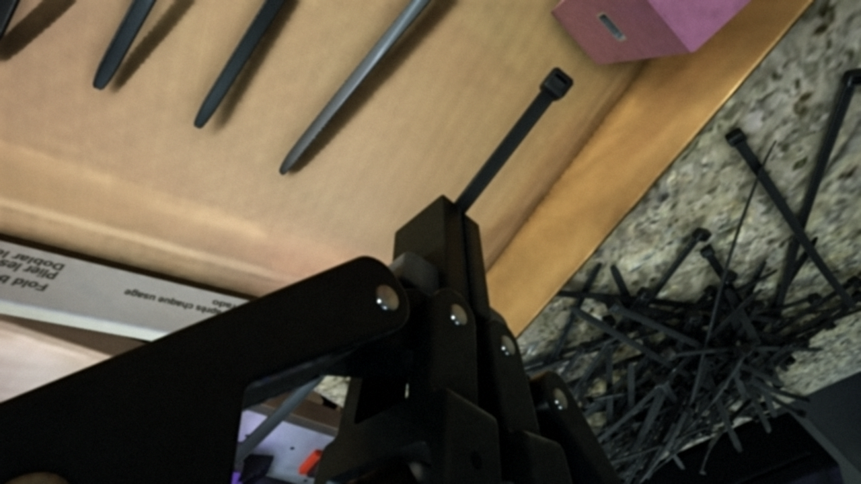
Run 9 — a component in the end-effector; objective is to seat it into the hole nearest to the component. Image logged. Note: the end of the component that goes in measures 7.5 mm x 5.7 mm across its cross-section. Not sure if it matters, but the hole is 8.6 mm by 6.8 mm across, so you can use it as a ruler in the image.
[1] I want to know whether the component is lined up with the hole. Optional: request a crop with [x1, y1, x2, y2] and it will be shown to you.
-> [460, 0, 640, 180]
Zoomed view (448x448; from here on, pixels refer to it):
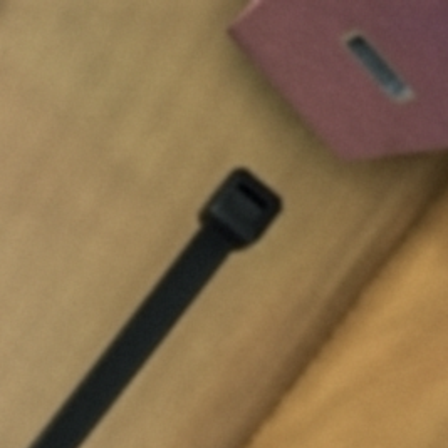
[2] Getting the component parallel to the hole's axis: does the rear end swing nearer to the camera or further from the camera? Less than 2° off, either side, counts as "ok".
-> Further
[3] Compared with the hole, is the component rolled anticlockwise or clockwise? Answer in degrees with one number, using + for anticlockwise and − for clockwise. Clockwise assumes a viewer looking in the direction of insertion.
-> 4
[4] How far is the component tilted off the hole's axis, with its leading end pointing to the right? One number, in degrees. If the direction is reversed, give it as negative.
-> -4
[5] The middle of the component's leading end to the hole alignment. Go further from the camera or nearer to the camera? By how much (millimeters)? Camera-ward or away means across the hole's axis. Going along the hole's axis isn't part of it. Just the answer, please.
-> 1.6 mm further
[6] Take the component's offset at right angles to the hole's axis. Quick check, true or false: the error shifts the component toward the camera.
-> True
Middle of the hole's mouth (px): (377, 67)
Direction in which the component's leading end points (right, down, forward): [0.64, -0.75, -0.16]
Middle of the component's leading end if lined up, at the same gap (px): (258, 187)
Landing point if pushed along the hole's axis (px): (380, 63)
